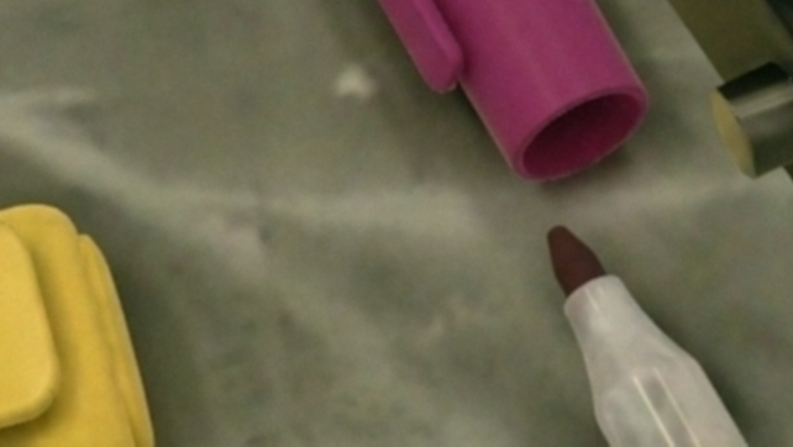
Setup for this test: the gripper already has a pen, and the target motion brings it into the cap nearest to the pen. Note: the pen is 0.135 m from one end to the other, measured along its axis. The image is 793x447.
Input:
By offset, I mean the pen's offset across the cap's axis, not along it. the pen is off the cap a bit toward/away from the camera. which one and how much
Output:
toward, 6.8 mm

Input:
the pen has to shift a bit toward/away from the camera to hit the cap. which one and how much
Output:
away, 6.8 mm

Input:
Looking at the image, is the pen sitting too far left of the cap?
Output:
Yes

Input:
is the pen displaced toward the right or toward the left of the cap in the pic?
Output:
toward the left

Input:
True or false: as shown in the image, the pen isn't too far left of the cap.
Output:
False
